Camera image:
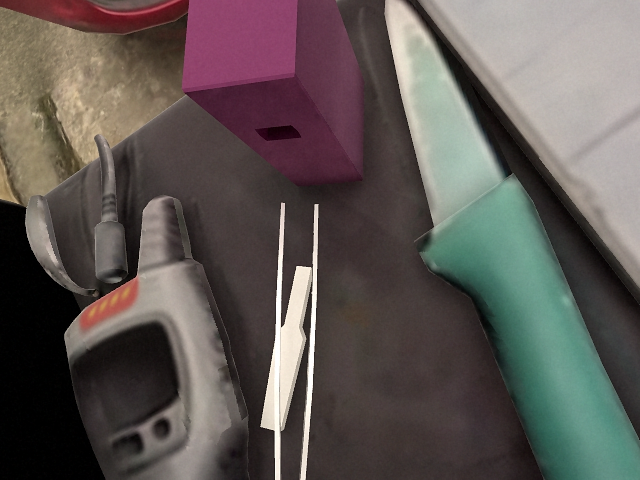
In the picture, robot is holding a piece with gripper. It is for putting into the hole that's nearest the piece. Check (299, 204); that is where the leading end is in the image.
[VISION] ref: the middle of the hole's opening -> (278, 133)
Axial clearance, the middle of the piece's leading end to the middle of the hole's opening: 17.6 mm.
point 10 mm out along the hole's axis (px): (276, 172)
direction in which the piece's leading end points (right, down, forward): [0.01, -0.92, 0.38]
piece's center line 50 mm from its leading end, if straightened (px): (291, 424)
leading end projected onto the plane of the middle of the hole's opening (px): (302, 135)
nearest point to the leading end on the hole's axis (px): (275, 203)

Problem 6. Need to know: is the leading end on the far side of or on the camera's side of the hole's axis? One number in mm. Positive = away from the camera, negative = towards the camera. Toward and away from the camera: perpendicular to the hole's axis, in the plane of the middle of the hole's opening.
+0.2

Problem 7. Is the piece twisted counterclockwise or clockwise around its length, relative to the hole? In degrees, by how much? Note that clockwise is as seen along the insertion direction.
clockwise, 20 deg

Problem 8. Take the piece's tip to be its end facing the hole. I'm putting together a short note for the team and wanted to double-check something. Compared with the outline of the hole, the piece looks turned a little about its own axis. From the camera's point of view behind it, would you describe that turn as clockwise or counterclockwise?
Clockwise

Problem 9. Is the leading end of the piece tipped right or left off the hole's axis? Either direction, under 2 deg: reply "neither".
neither

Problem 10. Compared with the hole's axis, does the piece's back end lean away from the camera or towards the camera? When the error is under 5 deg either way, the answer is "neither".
towards

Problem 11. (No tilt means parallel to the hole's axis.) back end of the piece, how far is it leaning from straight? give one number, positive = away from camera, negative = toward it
-14°
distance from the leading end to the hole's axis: 5.8 mm
